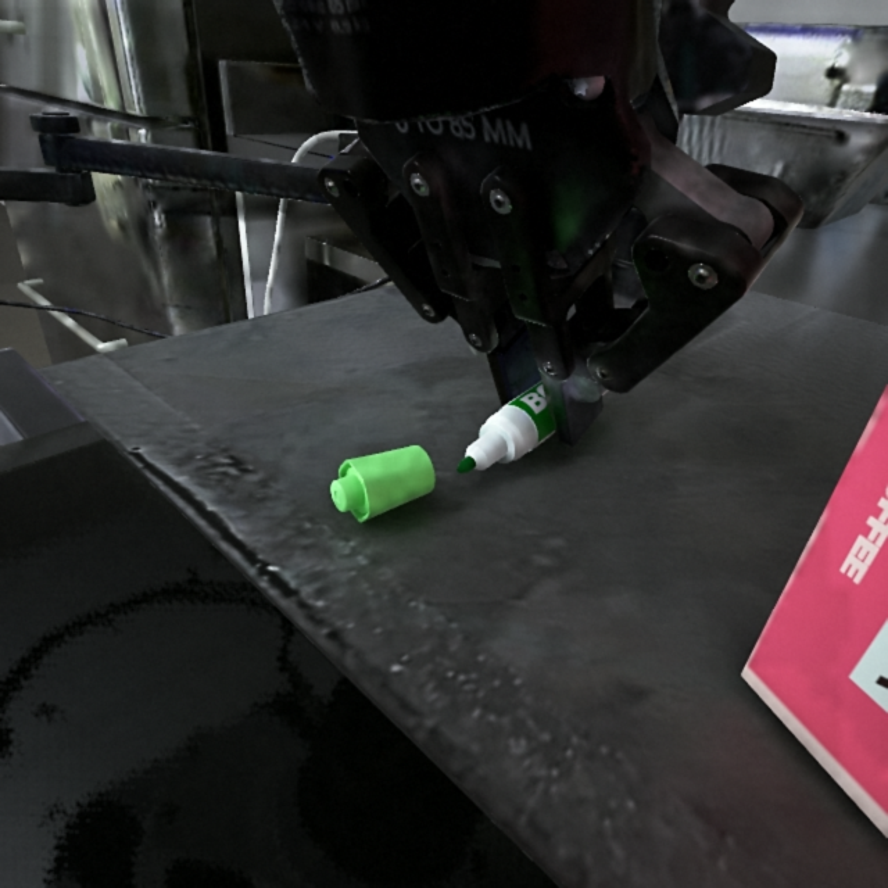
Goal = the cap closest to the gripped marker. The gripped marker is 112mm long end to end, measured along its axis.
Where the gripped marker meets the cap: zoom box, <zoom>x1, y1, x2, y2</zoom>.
<zoom>370, 370, 570, 570</zoom>
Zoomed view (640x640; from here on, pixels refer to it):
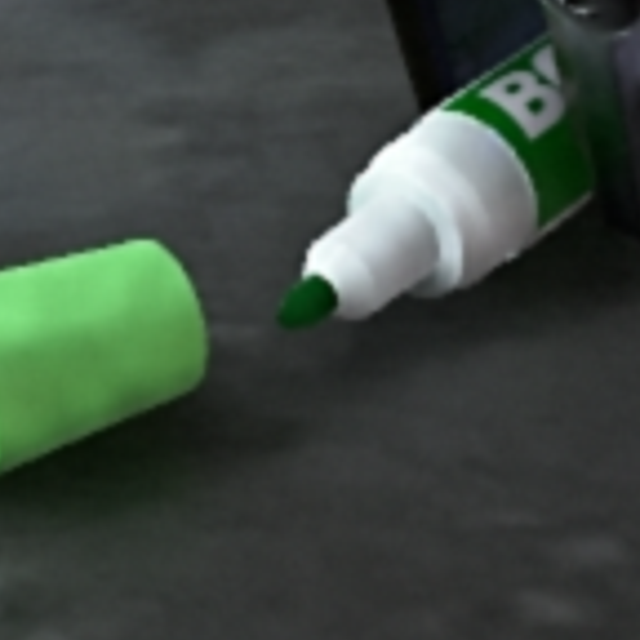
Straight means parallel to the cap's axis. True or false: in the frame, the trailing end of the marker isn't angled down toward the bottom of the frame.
True
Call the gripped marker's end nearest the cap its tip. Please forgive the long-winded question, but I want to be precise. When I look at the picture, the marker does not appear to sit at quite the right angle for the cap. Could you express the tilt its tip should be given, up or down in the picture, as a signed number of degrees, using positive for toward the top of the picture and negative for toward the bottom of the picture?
+14°
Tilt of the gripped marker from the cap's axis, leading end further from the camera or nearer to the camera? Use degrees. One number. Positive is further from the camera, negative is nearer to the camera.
-5
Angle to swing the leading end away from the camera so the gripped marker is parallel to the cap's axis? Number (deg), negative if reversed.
5
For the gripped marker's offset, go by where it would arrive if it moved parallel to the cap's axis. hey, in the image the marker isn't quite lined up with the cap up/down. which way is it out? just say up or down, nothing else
down
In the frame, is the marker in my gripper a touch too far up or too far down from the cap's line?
down
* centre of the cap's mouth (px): [162, 316]
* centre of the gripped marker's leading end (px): [282, 322]
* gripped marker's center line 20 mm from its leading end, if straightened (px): [438, 268]
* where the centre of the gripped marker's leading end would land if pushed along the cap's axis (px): [178, 358]
